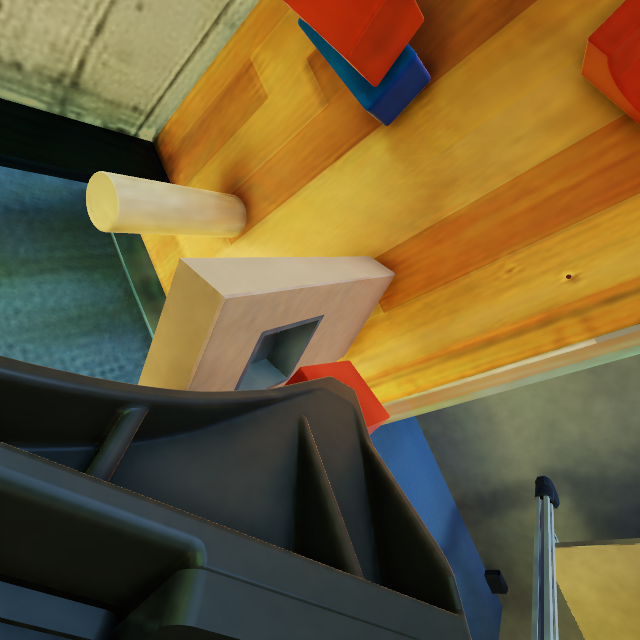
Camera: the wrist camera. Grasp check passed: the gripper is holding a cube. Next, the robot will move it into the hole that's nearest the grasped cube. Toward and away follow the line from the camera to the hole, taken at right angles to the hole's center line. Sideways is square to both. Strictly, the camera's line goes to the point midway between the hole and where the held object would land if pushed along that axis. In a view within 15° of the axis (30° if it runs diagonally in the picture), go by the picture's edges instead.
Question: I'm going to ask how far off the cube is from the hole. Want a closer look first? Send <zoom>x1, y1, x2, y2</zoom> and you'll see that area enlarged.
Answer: <zoom>130, 250, 350, 470</zoom>
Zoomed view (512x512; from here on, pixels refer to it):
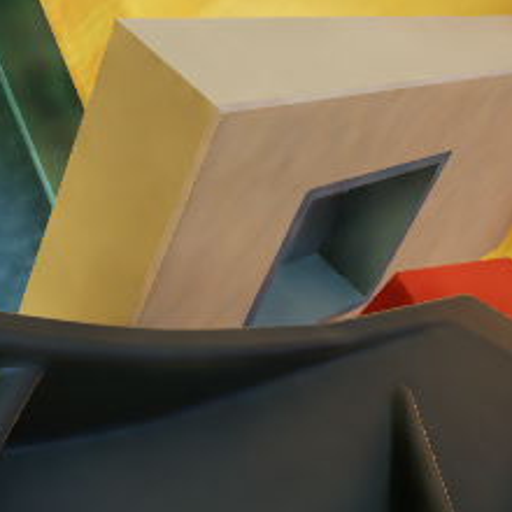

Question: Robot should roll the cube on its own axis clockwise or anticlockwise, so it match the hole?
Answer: anticlockwise

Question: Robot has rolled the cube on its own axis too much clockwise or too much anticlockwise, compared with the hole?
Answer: clockwise

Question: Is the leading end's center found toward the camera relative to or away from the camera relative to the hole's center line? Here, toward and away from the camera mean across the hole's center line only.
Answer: Away

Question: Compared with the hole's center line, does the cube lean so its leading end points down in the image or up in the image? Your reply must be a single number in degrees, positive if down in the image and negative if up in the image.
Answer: -15

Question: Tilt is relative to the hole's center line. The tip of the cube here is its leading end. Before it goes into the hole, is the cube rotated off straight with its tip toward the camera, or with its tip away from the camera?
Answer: It's rotated with its tip away from the camera.

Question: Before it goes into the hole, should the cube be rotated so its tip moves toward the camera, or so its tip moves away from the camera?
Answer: It should be rotated so its tip moves toward the camera.
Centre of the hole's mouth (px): (343, 256)
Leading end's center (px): (408, 314)
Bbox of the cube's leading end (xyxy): [297, 254, 511, 380]
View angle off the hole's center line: 69°
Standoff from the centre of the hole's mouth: 14 mm
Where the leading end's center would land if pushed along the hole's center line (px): (350, 262)
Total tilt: 15°
